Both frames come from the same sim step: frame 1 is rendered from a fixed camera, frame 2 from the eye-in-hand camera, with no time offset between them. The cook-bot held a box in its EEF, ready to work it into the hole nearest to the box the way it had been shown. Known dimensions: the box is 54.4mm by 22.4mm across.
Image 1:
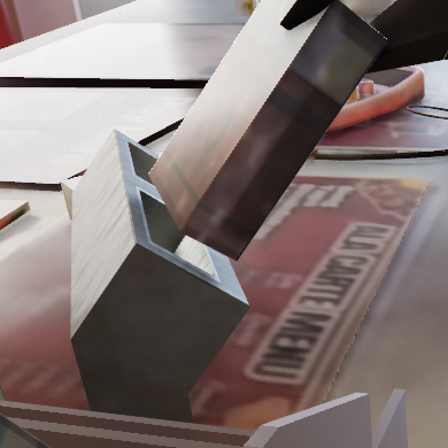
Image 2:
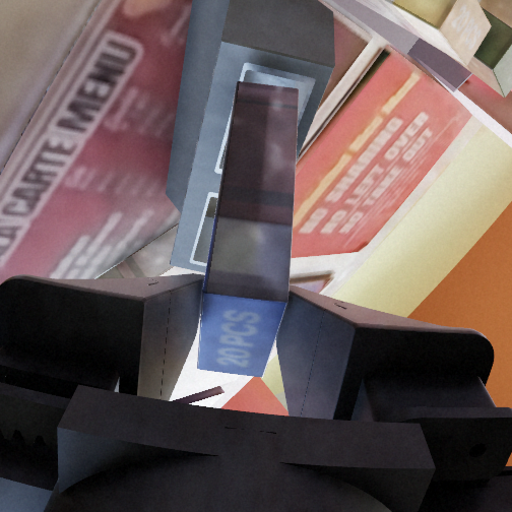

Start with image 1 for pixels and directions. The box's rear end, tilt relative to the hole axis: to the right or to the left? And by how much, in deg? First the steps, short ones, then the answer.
Leading end at (190, 215)
50 mm back along its center line: (271, 94)
If it were straight, that would be at (272, 95)
The difference has a component of 2.0 px to the left
At about 3.05 px/mm, that's 2.0 / 3.05 = 0.7 mm
Its rear end leans asin(0.7 / 50) = 1° that way, so its leading end points to the right
=> Left, 1°
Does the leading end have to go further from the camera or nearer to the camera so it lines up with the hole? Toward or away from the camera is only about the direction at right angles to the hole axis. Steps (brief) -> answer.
Image 1: leading end at (190, 215), hole at (175, 230)
Image 2: leading end at (259, 138), hole at (261, 129)
Let g be the gap along the axis, d the offset away from image 1's camera, and s the offset to the right in image 1
s ≈ 1.4 mm
In image 1 it looks 7.1 mm out along the axis: 0.97 g + 0.23 d = 7.1
In image 2 it looks 3.2 mm out along the axis: 0.7 g + 0.65 d - 0.29 s = 3.2
Solving: g = 8.1 mm, d = -3.1 mm
=> Further
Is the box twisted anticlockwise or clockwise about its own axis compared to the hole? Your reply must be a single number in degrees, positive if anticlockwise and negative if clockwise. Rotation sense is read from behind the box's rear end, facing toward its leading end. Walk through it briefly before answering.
Across its leading end, its midline runs from (162, 200) to (216, 229)
Matched to the hole, that would run from (161, 199) to (217, 231)
So it's rolled about 7° anticlockwise
=> +7
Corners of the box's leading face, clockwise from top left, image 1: (147, 173), (198, 202), (238, 262), (180, 232)
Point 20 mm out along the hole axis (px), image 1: (206, 183)
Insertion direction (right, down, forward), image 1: [-0.58, 0.80, 0.15]
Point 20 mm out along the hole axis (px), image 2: (256, 166)
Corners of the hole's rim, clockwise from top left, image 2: (246, 69), (310, 84), (273, 180), (218, 168)
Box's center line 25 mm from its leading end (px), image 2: (254, 187)
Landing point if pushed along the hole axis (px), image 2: (261, 123)
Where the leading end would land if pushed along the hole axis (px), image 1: (177, 234)
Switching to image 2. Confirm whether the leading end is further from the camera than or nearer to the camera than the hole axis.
Nearer
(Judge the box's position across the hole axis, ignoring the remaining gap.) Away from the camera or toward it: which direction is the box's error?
Toward the camera.
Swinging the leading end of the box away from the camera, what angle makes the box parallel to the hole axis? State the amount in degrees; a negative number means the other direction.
0
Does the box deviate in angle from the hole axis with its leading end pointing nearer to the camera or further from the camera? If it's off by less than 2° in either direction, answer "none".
none
